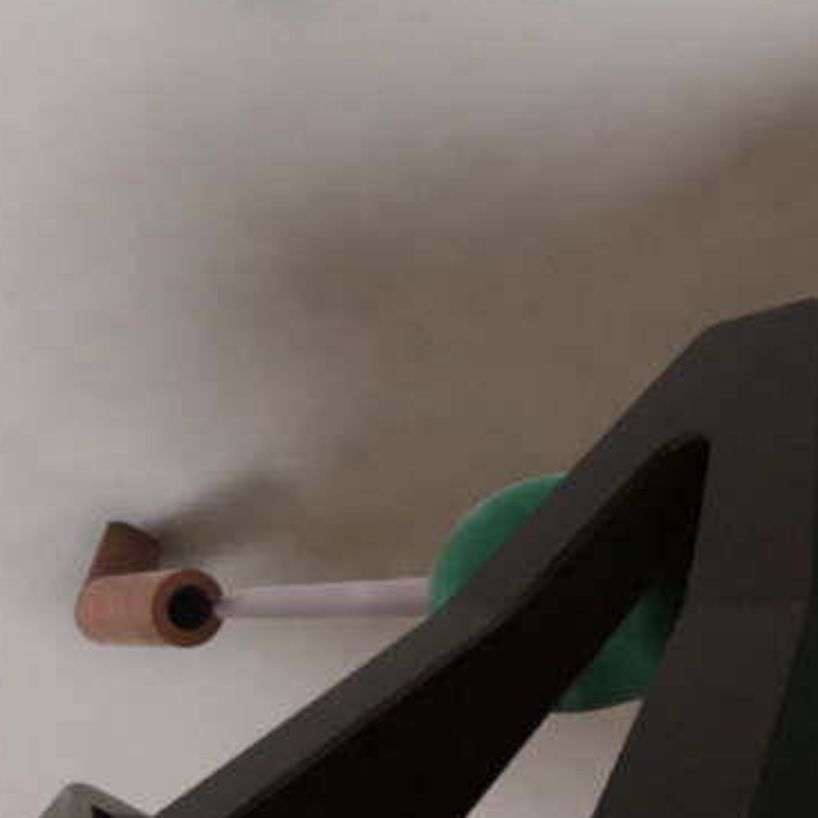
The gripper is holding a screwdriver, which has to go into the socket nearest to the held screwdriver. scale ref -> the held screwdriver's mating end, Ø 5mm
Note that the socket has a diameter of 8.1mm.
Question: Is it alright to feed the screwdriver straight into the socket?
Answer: Not yet. Shift the screwdriver 2 mm to the far side. Then guide it straight in.
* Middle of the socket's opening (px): x=189, y=608
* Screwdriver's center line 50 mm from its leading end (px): x=368, y=598
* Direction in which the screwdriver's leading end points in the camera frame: [-0.64, 0.11, 0.76]
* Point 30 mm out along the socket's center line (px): x=266, y=605
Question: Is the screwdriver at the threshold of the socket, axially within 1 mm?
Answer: No
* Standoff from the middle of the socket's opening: 14 mm
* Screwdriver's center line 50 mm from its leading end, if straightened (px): x=369, y=598
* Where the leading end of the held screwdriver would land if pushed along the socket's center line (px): x=179, y=606
